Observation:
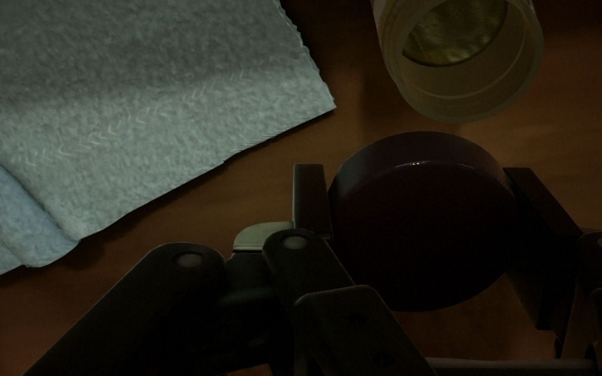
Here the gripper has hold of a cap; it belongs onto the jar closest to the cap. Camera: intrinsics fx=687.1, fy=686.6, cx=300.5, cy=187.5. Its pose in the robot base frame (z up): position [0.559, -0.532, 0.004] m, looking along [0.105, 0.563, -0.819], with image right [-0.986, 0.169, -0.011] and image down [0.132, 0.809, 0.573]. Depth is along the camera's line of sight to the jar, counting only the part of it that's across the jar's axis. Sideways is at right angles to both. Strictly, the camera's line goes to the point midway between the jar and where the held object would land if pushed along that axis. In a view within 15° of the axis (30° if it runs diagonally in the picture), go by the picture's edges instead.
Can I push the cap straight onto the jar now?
Not yet. Shift the cap 23.0 mm to the right and 15.1 mm nearer to the camera. Then guide it straight on.
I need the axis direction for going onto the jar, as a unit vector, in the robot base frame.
[0.00, 0.00, -1.00]
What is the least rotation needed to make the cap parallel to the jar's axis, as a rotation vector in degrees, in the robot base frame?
[1, 1, 0]
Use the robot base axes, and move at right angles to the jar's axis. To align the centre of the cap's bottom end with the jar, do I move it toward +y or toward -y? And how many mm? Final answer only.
19.4 mm -y
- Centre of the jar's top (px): (467, 59)
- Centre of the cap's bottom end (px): (414, 210)
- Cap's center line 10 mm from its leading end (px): (420, 238)
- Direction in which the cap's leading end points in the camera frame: [-0.01, -0.59, 0.81]
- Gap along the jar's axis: 35.2 mm
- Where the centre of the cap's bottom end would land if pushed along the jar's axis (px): (398, 134)
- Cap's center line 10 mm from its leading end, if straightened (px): (420, 237)
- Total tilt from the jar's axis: 2°
